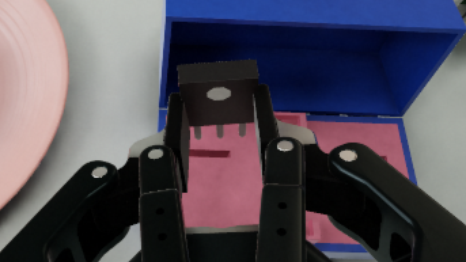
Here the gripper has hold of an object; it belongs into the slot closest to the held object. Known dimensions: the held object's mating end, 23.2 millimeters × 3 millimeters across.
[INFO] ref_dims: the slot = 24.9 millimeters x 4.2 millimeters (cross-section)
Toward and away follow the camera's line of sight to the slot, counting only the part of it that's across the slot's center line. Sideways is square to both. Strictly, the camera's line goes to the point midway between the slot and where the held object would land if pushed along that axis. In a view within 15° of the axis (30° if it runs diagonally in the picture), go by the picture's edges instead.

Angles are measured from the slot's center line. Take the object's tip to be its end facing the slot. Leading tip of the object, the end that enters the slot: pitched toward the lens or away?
Toward the lens

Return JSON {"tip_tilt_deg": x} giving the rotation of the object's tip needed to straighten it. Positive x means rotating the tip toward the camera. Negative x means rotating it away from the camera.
{"tip_tilt_deg": -3}

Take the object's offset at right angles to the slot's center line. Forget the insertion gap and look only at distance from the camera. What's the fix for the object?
Move it away from the camera.

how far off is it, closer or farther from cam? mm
closer, 3.2 mm

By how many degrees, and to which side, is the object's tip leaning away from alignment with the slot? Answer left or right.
11 degrees, right

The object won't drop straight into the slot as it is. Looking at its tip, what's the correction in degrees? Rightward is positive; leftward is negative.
-11°

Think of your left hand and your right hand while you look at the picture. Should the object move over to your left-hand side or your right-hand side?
It should move over to the left-hand side.
